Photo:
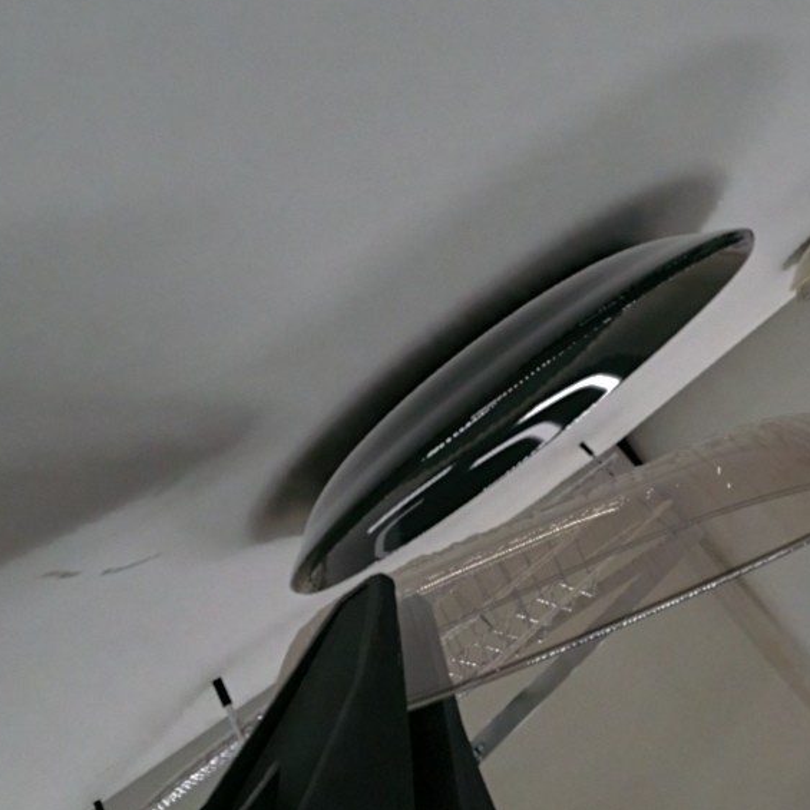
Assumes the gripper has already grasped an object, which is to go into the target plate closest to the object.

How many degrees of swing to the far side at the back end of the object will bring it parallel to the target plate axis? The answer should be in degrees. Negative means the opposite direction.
0
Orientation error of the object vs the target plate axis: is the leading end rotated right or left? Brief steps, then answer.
Leading end at (545, 506)
20 mm back along its center line: (577, 584)
If it were straight, that would be at (596, 573)
The difference has a component of 21.2 px left
At about 4.19 px/mm, that's 21.2 / 4.19 = 5.1 mm
Its back end leans asin(5.1 / 20) = 15° that way, so its leading end points right
So: right
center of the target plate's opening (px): (531, 424)
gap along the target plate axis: 21.1 mm
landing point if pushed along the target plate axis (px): (492, 437)
